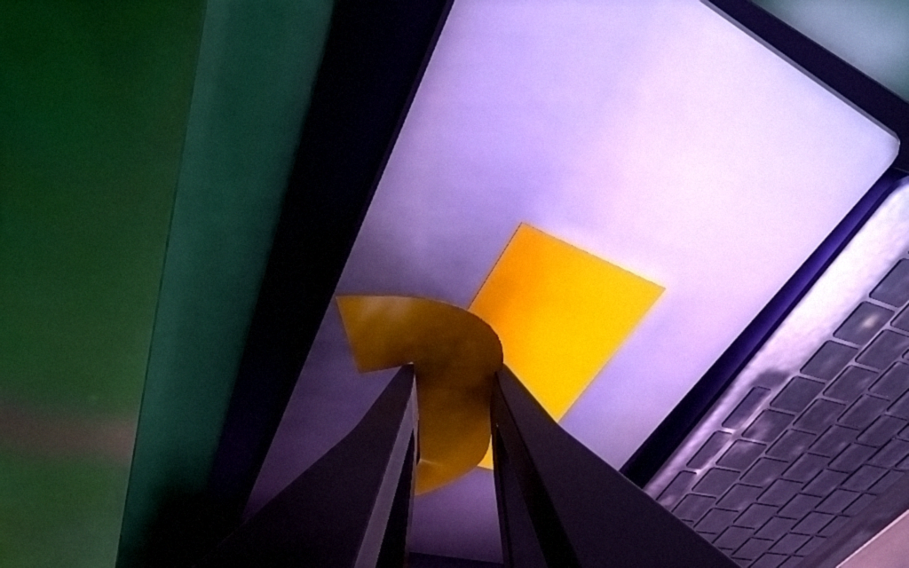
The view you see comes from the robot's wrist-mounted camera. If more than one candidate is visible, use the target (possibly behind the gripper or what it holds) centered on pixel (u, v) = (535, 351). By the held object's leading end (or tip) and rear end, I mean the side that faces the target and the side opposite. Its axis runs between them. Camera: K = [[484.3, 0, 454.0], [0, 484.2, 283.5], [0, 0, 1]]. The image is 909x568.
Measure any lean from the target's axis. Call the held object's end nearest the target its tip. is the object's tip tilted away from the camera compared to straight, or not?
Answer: no

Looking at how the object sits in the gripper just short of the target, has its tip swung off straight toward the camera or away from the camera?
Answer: Its tip has swung 19° toward the camera.

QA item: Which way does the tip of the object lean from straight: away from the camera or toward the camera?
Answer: The tip leans 19° toward the camera.

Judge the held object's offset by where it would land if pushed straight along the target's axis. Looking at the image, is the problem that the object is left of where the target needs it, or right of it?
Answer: It's left of it.

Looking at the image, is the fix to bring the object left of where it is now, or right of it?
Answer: The fix is to bring it right.

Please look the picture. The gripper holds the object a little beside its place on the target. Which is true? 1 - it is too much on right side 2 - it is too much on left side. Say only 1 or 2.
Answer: 2
